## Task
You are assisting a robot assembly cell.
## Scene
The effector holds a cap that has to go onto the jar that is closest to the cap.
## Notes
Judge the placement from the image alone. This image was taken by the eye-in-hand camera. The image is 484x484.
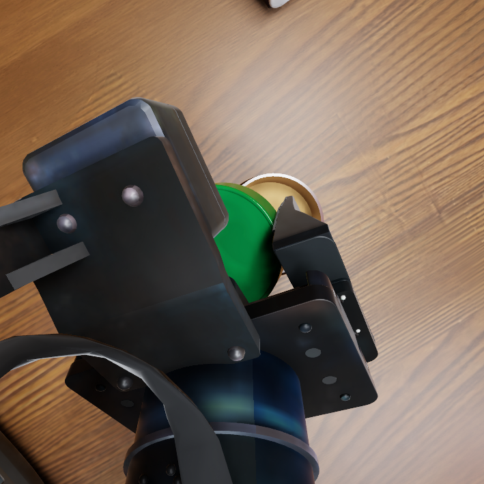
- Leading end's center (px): (224, 246)
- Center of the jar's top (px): (274, 223)
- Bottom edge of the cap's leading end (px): (227, 306)
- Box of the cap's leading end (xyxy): [165, 182, 287, 306]
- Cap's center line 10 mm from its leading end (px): (219, 250)
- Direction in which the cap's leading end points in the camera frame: [0.22, -0.20, 0.95]
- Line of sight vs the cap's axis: 18°
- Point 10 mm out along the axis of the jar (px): (277, 222)
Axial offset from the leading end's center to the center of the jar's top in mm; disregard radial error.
Hard to tell from nearly end-on: roughly 9 to 32 mm. A look from the side would settle it.
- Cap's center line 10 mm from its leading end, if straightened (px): (224, 246)
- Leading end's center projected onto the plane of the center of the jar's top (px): (224, 247)
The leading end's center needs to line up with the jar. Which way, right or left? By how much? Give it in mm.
Right, 29.6 mm
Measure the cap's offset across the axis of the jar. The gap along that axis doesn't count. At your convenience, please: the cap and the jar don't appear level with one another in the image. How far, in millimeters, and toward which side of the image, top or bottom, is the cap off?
Toward the bottom, 13.9 mm
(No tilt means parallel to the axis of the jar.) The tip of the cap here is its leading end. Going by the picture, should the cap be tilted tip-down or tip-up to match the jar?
tip-down
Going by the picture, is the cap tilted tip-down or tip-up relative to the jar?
tip-up
